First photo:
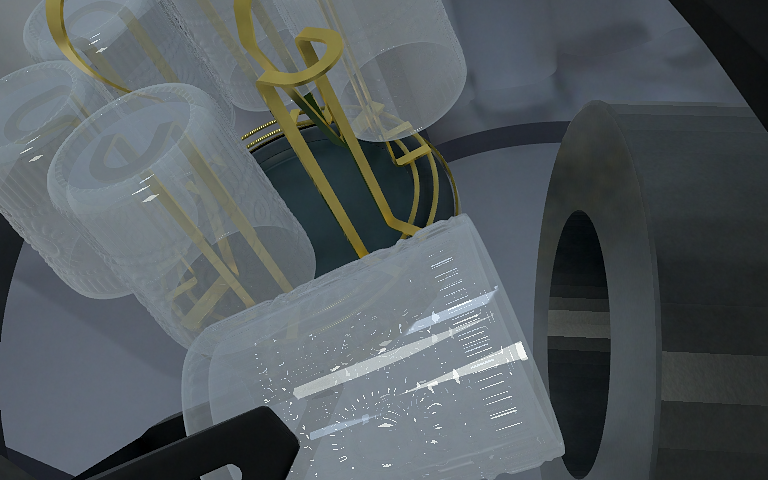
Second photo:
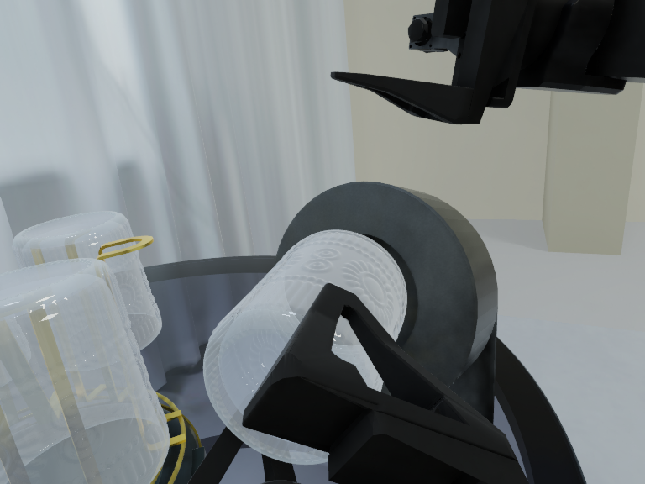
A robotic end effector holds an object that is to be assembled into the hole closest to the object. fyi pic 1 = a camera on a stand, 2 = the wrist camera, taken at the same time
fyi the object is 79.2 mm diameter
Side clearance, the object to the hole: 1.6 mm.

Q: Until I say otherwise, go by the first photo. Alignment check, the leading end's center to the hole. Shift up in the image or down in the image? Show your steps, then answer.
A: Leading end at (513, 328), hole at (572, 340)
Gap along the axis ≈ 19.5 mm
Pushed straight in, it lands at (576, 331)
Its miss has a component of 9.1 px up in the image
Scale that way ≈ 3.23 px/mm
Offset = 9.1 / 3.23 = 2.8 mm
Answer: Down
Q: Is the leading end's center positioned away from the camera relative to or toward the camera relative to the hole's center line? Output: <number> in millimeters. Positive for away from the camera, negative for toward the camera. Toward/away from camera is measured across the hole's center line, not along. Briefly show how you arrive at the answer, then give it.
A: The first photo: leading end at (513, 328), hole at (572, 340)
The second photo: leading end at (341, 291), hole at (356, 297)
Let g be the gap along the axis, d the offset away from the first photo's camera, and s the offset downward in the first photo
s ≈ -2.8 mm
In the first photo it looks 17.8 mm out along the axis: 0.97 g + 0.22 d = 17.8
In the second photo it looks -5.7 mm across the axis (down is positive): 0.64 d + 0.77 s = -5.7
Solving: g = 19.6 mm, d = -5.5 mm
Answer: -5.5
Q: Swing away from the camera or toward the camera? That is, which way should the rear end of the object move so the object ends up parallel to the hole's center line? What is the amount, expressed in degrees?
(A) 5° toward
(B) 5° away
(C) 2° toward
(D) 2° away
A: A
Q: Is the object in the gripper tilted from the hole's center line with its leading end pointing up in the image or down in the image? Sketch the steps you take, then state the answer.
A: Leading end at (513, 328)
50 mm back along its center line: (364, 385)
If it were straight, that would be at (353, 321)
The difference has a component of 64.0 px down in the image
At about 3.21 px/mm, that's 64.0 / 3.21 = 19.9 mm
Its rear end leans asin(19.9 / 50) = 23° that way, so its leading end points up in the image
Answer: Up
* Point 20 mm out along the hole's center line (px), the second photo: (339, 301)
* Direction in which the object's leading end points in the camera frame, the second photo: [0.29, -0.30, 0.91]
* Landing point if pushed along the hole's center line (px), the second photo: (357, 287)
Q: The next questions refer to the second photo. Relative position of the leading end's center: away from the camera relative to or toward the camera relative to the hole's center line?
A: Toward
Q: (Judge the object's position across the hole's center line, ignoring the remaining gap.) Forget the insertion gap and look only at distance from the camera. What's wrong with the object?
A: Too close to the camera.
